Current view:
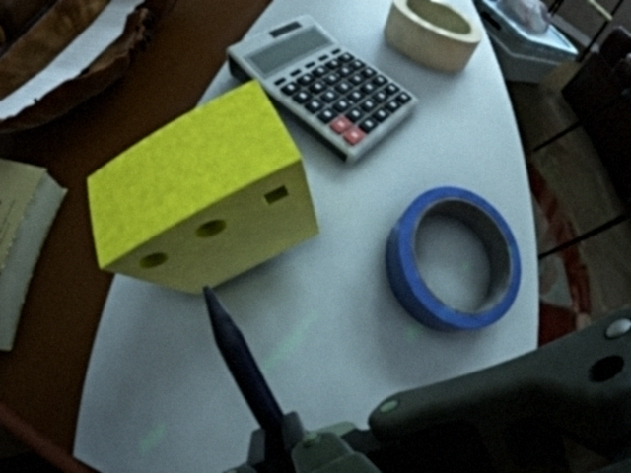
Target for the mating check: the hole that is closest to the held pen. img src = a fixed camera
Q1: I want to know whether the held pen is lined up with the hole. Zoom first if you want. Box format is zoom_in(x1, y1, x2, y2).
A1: zoom_in(90, 130, 320, 360)
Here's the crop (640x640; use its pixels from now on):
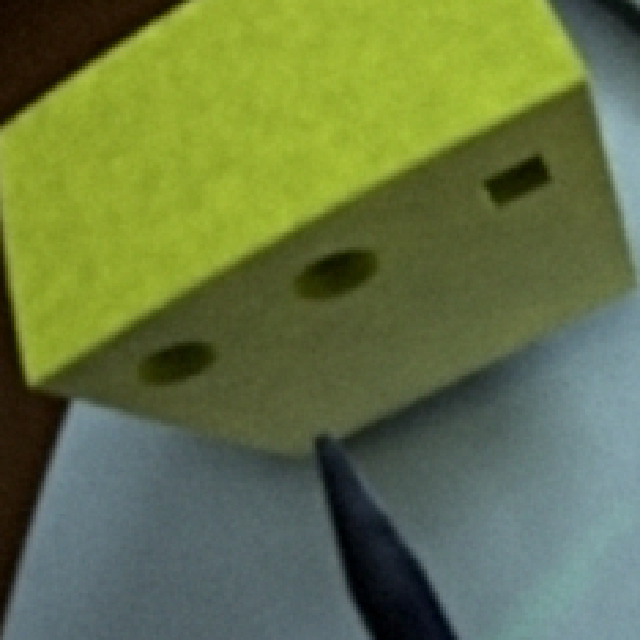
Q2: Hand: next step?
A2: Swing the held pen's rear end 13.8° toward the viewer, pivoting on its leading end. Shift the held pen 9 mm to the right. Then guide it straight in.
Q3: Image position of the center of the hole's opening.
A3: [336, 275]
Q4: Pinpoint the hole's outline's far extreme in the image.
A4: [341, 295]
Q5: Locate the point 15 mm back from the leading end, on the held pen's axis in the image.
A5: [371, 549]
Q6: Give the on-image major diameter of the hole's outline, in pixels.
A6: 95
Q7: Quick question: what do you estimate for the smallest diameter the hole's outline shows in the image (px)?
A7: 42
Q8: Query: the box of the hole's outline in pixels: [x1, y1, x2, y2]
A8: [291, 248, 381, 301]
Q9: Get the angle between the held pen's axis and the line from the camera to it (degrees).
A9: 87.4
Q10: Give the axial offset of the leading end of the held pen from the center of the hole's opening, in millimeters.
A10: 19
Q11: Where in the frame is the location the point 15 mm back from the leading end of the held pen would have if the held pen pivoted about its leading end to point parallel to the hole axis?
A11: [367, 550]
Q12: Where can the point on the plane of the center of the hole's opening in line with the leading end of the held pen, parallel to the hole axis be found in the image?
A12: [272, 297]
